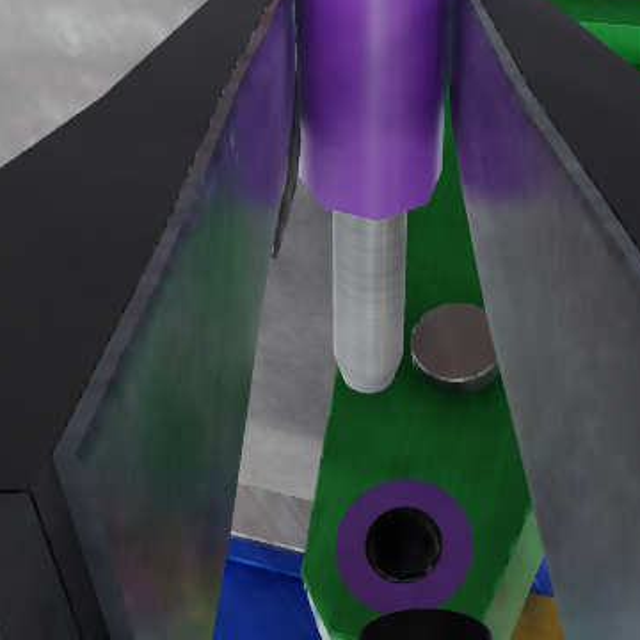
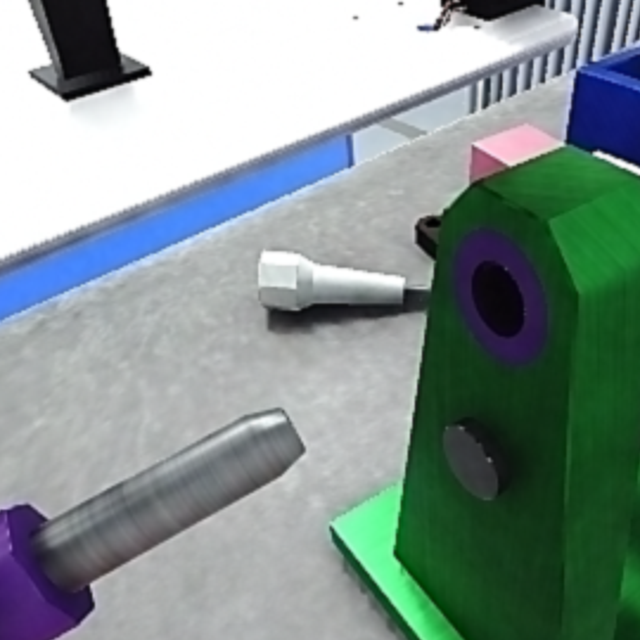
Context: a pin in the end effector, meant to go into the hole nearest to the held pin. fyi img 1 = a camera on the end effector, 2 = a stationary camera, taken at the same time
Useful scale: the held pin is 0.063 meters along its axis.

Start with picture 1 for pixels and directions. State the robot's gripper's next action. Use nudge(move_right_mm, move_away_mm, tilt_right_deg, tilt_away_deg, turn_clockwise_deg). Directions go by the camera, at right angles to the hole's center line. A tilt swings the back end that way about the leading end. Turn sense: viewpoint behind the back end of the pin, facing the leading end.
nudge(-0.7, -2.6, -10, -4, 0)
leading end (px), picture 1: [368, 374]
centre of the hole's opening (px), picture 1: [403, 544]
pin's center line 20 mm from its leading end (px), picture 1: [369, 242]
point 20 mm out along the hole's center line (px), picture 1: [380, 452]
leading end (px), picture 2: [294, 429]
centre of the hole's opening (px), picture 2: [497, 299]
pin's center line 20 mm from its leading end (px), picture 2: [132, 517]
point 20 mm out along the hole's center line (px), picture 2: [369, 366]
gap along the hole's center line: 31.1 mm
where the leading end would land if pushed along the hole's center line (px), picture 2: [499, 319]
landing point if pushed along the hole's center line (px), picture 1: [404, 524]
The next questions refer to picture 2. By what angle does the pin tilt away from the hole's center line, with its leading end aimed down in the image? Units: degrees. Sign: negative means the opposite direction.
-1
